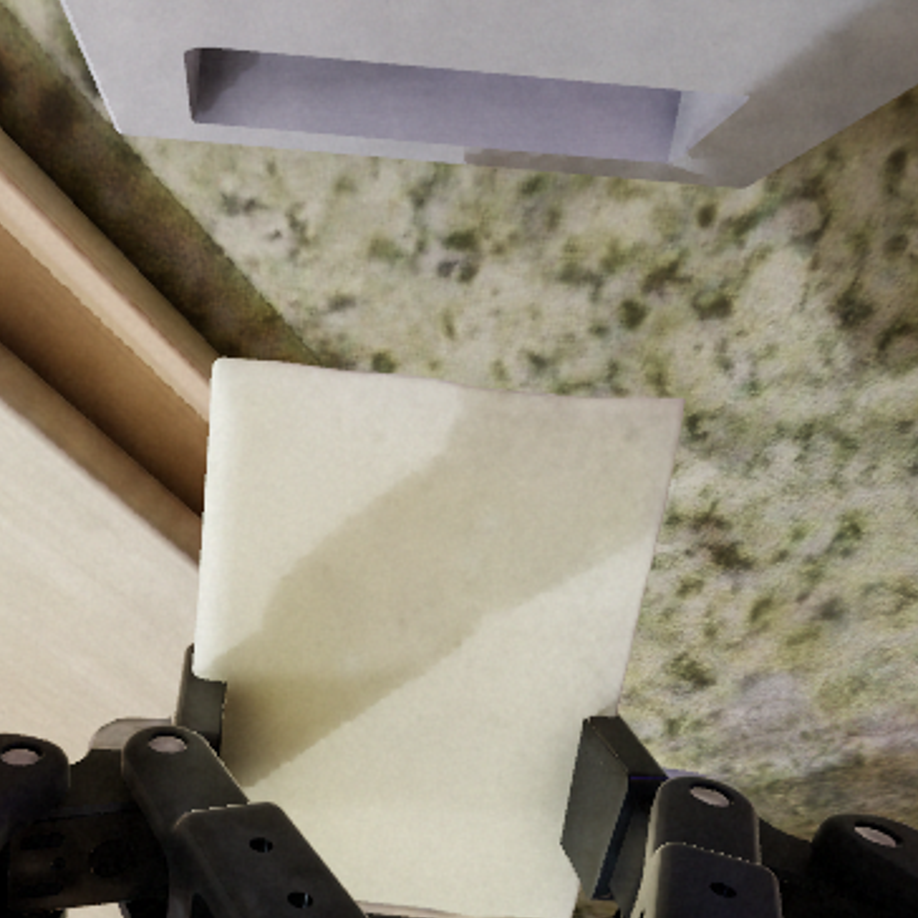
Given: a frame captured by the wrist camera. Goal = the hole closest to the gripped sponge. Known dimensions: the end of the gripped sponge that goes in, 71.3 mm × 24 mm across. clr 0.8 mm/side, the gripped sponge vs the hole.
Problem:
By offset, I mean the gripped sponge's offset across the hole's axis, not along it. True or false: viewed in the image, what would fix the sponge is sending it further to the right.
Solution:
False
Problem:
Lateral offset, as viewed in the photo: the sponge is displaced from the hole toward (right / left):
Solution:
Right
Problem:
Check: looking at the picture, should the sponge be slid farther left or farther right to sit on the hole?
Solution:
Farther left
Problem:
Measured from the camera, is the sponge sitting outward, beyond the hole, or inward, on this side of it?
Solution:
Outward
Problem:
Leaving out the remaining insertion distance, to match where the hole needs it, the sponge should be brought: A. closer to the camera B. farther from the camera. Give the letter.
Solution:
A
